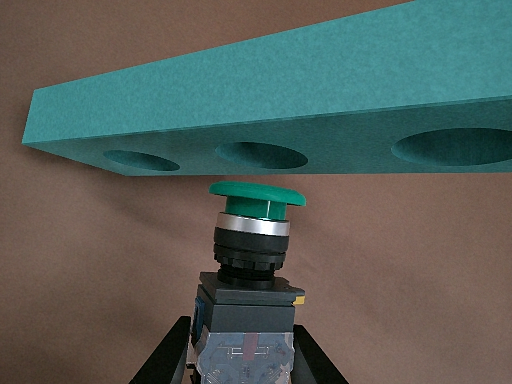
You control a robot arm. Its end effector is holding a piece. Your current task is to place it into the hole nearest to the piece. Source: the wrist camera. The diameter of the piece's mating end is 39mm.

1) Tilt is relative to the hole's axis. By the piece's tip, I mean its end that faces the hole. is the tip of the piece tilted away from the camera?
no
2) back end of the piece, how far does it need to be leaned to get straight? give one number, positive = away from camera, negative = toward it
-7°
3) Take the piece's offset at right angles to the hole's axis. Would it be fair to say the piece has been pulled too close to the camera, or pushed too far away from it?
pulled
